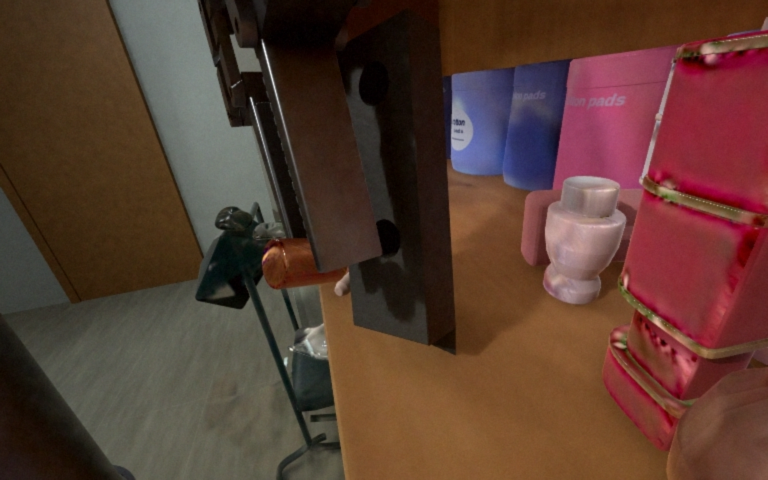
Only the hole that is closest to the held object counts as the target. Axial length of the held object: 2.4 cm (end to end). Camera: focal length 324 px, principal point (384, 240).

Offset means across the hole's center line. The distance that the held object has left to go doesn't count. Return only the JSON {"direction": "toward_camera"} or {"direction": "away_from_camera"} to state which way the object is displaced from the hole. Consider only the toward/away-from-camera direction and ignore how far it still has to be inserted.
{"direction": "away_from_camera"}
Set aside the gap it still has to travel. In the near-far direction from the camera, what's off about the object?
It's too far from the camera.
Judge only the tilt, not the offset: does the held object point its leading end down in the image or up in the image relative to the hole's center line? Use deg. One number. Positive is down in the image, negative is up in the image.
8
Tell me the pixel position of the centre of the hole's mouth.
(385, 239)
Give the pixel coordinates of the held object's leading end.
(335, 260)
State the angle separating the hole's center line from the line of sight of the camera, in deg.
42
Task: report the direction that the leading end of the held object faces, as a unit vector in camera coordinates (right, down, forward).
[0.67, 0.00, 0.74]
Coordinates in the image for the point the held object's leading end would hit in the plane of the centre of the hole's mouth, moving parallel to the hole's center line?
(382, 248)
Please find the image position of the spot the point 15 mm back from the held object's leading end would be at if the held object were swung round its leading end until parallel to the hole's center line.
(300, 268)
